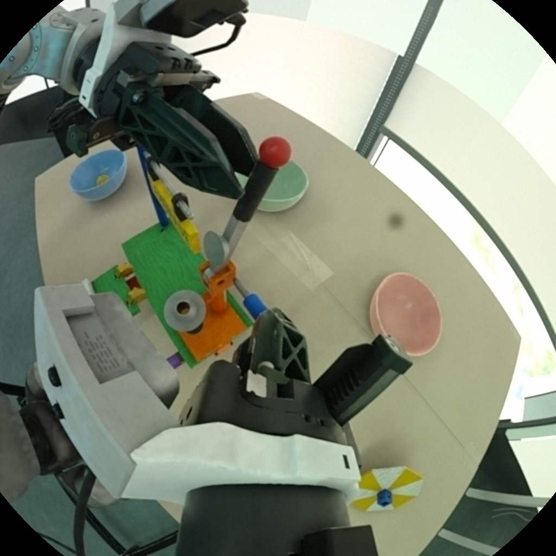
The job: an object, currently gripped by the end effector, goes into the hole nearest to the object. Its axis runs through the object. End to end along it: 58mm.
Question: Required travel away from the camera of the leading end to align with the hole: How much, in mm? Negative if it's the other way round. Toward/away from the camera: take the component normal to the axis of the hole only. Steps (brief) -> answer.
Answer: Leading end at (234, 279), hole at (220, 282)
Gap along the axis ≈ 2.7 mm
Pushed straight in, it lands at (232, 276)
Its miss has a component of 2.1 px further from the camera
Scale that way ≈ 0.47 px/mm
Offset = 2.1 / 0.47 = 4.5 mm
Answer: -4.5

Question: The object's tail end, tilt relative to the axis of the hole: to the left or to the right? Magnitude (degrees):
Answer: left, 1°

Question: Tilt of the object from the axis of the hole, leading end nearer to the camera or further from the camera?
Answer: further
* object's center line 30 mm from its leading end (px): (254, 305)
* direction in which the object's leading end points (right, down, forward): [-0.56, -0.60, 0.56]
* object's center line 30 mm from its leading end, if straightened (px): (258, 309)
